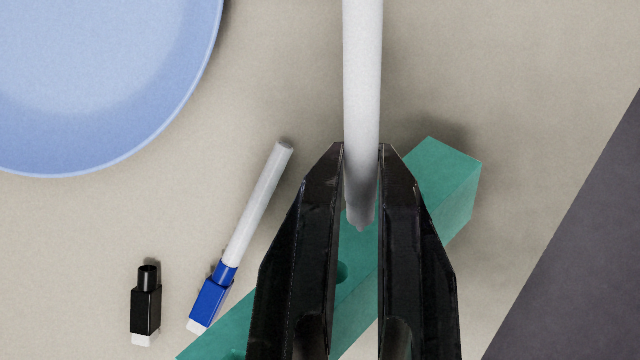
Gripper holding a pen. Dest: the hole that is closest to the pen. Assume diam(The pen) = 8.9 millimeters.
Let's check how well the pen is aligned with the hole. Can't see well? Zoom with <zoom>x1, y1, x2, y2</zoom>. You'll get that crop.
<zoom>260, 150, 460, 350</zoom>
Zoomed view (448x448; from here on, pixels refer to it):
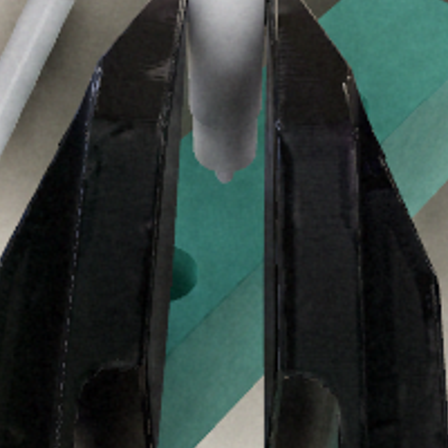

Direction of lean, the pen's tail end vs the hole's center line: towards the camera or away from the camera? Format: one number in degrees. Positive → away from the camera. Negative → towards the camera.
+3

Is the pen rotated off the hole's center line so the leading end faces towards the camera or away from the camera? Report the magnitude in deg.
towards, 3 degrees

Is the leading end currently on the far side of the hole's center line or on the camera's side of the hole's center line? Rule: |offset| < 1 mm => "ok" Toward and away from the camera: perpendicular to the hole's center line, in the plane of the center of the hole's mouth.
ok

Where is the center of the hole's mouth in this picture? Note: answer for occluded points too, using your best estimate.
(164, 273)

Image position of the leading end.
(224, 180)

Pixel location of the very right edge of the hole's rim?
(198, 272)

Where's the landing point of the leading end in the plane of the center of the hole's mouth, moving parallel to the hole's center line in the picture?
(224, 272)

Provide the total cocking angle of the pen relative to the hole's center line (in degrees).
3 degrees
